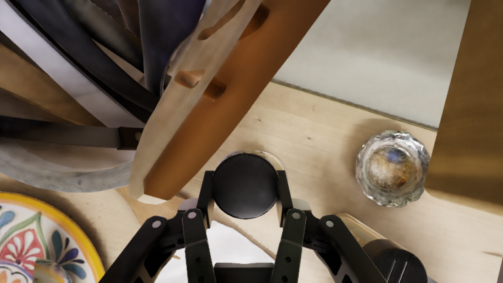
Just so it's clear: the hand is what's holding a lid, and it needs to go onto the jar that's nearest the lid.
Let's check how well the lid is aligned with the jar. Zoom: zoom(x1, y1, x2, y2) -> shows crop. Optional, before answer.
zoom(170, 100, 310, 240)
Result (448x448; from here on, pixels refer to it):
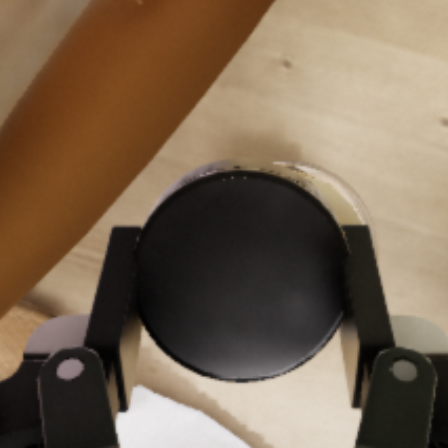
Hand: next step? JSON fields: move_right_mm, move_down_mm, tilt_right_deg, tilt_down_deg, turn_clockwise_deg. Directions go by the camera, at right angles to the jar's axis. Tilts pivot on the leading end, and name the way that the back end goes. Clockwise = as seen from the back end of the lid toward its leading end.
{"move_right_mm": 12.3, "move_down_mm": -0.1, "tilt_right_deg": 1, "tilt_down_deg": -11, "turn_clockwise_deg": 0}
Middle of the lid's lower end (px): (242, 260)
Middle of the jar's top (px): (290, 254)
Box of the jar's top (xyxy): [201, 165, 378, 343]
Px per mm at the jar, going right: 3.9
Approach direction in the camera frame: [-0.03, 0.03, 1.00]
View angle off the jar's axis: 9°
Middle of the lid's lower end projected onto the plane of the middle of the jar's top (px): (242, 254)
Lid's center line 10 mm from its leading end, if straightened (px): (242, 267)
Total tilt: 11°
